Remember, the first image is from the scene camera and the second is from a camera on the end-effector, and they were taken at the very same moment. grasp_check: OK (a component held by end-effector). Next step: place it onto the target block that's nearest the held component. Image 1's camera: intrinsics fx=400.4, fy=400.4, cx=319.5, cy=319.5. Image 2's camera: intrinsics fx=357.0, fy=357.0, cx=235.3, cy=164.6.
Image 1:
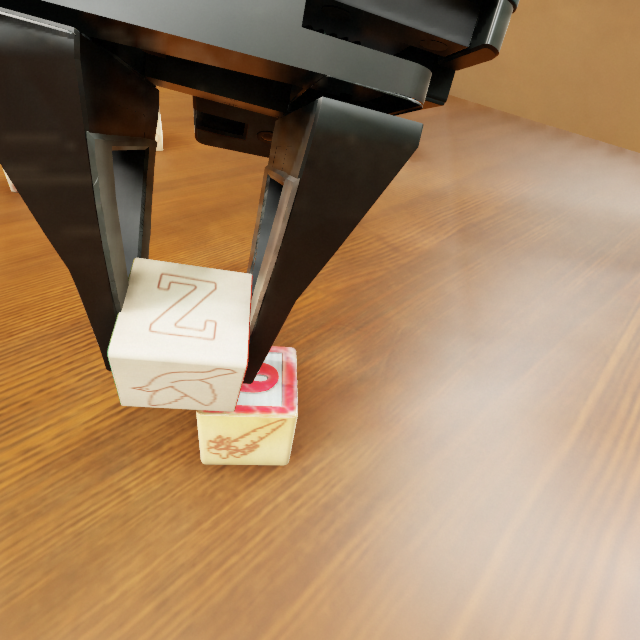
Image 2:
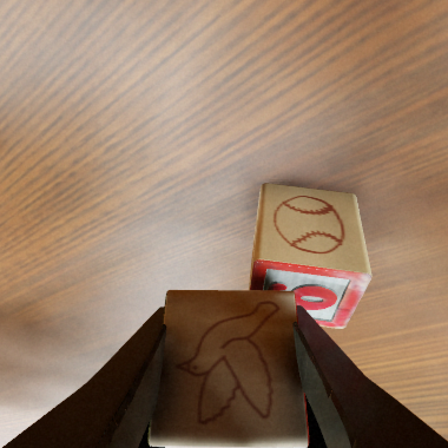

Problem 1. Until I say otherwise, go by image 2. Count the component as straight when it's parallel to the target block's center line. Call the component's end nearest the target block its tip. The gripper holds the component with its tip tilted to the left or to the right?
The tip is tilted to the left.

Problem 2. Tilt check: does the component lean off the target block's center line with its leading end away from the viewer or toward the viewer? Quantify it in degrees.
Toward, 13°
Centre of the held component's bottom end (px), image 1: [186, 364]
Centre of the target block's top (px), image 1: [250, 376]
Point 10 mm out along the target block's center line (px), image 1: [251, 355]
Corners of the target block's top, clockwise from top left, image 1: [208, 341], [296, 346], [298, 417], [194, 414]
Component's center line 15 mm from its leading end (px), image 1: [187, 338]
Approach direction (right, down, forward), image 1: [-0.15, 0.74, 0.66]
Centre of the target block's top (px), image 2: [303, 298]
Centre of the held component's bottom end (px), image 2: [231, 306]
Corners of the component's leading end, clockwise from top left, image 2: [166, 287], [295, 288], [282, 321], [181, 321]
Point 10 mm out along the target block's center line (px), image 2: [304, 334]
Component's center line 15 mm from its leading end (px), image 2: [230, 370]
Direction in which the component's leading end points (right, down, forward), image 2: [0.01, -0.79, 0.61]
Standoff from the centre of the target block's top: 5 mm
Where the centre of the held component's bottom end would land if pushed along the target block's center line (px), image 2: [233, 289]
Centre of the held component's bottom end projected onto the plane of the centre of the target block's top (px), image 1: [187, 375]

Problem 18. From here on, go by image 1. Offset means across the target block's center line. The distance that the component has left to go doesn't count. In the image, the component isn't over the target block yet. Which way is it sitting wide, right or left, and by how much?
Left, 19 mm

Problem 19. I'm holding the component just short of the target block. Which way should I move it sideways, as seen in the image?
Right.
